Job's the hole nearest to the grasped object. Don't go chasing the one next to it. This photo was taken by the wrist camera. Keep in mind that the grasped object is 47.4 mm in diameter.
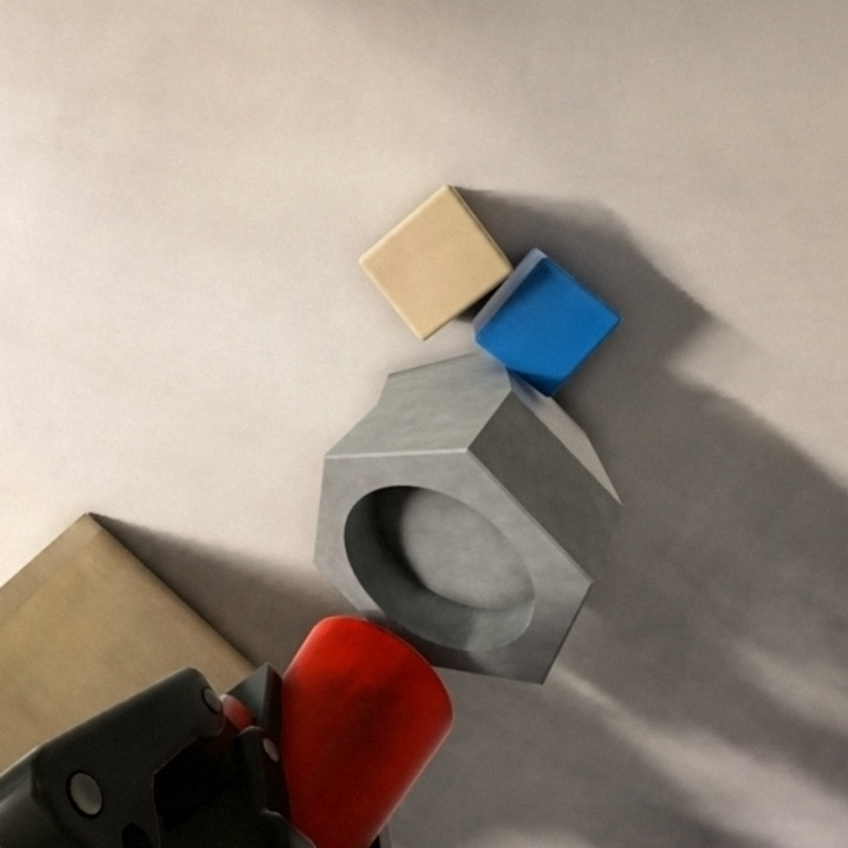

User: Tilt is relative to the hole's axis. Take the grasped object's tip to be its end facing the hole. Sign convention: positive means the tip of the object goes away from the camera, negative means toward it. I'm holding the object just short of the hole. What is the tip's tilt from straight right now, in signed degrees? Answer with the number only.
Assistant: -3

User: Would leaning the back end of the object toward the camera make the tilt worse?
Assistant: No

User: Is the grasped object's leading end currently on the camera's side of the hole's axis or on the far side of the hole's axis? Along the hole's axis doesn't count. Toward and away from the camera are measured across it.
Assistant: far side

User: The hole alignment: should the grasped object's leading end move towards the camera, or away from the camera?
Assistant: towards

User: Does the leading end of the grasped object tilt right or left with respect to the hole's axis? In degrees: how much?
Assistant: right, 1 degree

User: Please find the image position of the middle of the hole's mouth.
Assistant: [432, 572]

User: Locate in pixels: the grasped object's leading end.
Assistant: [381, 676]

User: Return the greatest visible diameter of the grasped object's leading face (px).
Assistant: 169 px

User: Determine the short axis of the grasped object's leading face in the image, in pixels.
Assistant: 81 px

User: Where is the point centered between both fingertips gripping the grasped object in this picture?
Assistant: [298, 751]

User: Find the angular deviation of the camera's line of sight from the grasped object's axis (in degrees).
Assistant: 61 degrees

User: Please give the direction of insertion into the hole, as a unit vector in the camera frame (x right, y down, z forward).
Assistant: [0.51, -0.49, 0.71]

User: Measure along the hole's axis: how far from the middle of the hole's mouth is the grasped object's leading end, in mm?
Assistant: 8.4 mm

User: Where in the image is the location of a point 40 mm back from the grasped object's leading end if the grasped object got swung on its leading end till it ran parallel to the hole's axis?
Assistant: [305, 795]

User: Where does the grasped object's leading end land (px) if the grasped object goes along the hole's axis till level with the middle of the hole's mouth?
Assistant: [394, 655]
